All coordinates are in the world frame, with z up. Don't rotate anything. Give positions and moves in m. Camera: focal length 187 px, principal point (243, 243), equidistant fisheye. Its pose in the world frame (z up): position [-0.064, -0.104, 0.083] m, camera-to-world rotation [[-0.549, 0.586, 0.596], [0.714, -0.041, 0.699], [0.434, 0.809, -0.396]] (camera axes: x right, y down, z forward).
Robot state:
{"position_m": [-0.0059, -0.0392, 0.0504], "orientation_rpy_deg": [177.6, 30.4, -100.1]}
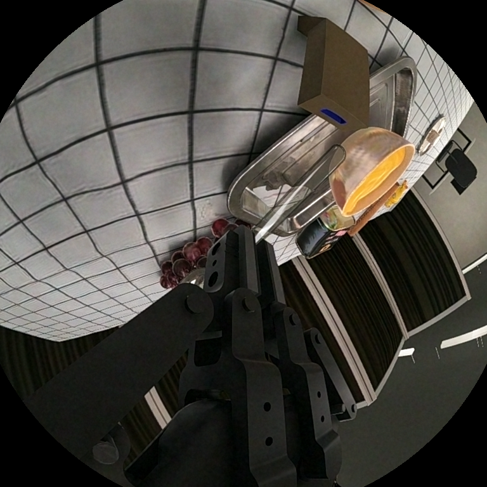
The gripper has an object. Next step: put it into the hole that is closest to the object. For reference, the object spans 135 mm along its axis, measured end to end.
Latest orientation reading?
[177.6, 30.4, -100.1]

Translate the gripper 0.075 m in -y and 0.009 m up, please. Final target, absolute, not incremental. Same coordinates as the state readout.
[-0.0059, -0.1142, 0.0594]
